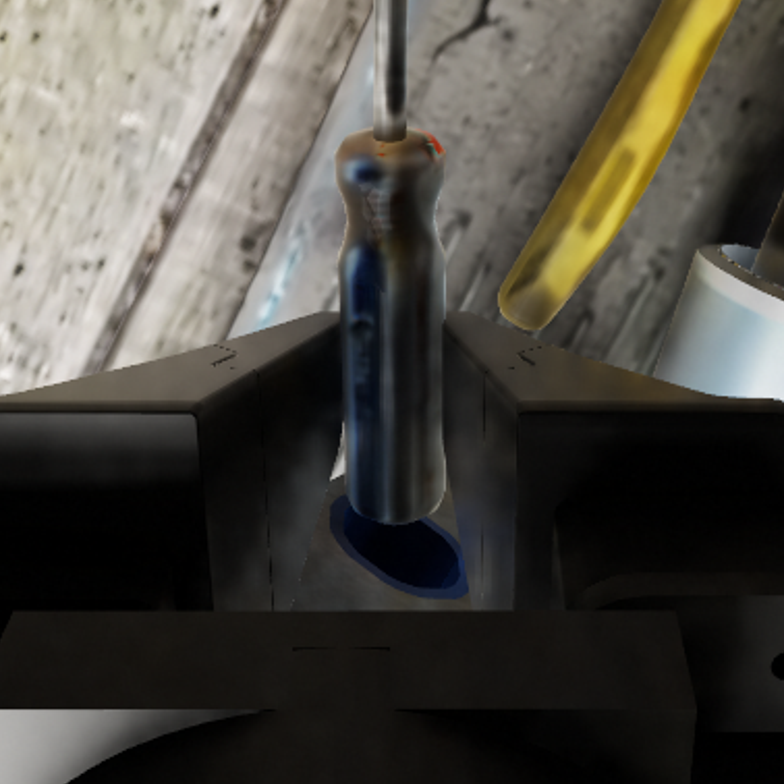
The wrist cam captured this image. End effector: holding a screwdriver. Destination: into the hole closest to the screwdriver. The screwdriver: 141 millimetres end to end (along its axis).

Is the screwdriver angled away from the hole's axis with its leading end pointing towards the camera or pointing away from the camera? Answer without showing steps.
away
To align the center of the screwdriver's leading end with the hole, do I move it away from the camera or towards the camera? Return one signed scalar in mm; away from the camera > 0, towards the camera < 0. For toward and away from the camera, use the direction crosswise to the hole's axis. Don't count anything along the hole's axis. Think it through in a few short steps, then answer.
Leading end at [395, 508], hole at [401, 544]
Gap along the axis ≈ 5.0 mm
Pushed straight in, it lands at [380, 536]
Its miss has a component of 3.8 px towards the camera
Scale that way ≈ 3.19 px/mm
Offset = 3.8 / 3.19 = 1.2 mm
So: 1.2
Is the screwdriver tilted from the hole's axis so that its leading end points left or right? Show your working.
Leading end at [395, 508]
50 mm back along its center line: [393, 186]
If it were straight, that would be at [559, 215]
The difference has a component of 156.1 px left
At about 7.44 px/mm, that's 156.1 / 7.44 = 21.0 mm
Its back end leans asin(21.0 / 50) = 25° that way, so its leading end points right
So: right
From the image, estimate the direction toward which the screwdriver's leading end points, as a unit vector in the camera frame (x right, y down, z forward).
[-0.02, 0.93, 0.38]
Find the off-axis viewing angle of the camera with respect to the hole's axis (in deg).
63
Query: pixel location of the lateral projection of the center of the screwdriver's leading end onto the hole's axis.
[417, 517]
